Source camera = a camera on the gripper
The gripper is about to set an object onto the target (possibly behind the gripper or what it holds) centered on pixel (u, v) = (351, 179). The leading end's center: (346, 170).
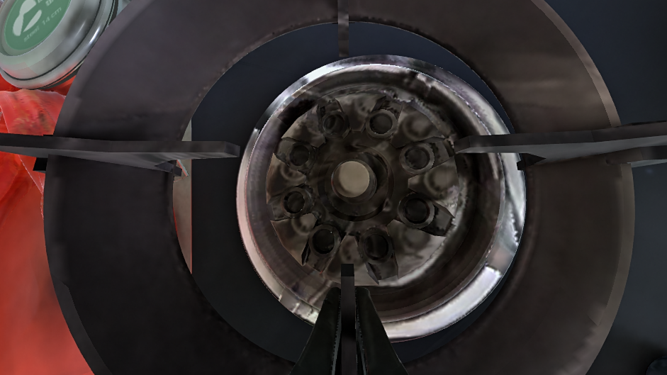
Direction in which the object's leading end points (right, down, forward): [0.03, 0.21, 0.98]
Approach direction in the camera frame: [0.21, 0.19, 0.96]
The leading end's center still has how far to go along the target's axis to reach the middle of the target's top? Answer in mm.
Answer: Unclear when looking along the axis: about 13 to 29 mm. A side view would help.
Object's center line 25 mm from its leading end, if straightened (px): (336, 160)
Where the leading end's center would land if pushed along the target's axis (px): (351, 176)
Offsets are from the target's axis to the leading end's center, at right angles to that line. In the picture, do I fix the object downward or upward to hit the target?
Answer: Fix it downward in the picture.
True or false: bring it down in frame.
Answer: True
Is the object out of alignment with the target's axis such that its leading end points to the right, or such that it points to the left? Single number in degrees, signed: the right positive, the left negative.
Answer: -10
